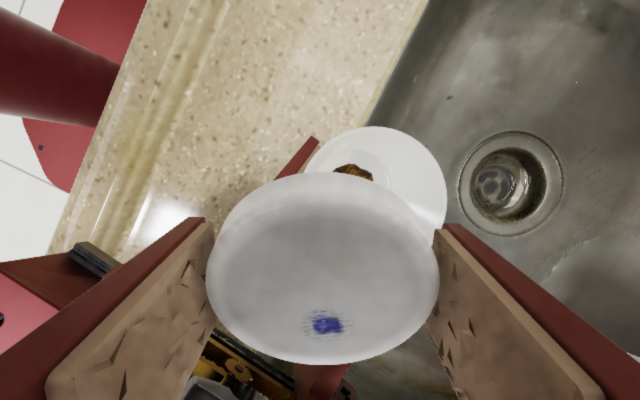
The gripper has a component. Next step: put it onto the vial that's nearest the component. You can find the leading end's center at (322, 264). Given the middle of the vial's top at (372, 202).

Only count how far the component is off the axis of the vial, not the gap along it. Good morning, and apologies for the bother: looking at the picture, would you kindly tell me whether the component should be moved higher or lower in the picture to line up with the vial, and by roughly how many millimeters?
Higher, by 11 mm

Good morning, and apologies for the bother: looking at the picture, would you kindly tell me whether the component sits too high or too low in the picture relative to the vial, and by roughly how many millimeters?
Too low, by 11 mm

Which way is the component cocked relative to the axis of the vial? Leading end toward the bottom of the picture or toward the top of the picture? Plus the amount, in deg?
Up, 24°

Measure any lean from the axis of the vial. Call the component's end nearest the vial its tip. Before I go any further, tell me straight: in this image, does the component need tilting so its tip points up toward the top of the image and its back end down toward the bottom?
No

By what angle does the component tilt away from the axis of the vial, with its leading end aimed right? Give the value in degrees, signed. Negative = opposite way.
0

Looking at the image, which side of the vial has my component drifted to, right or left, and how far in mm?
Left, 13 mm
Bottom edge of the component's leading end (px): (322, 332)
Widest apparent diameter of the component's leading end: 210 px
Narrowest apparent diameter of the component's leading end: 161 px
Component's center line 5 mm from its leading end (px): (322, 282)
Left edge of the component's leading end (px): (218, 264)
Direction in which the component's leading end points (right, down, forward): [0.01, -0.51, 0.86]
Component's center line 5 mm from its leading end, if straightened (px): (322, 273)
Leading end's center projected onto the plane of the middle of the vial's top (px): (321, 242)
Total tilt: 24°
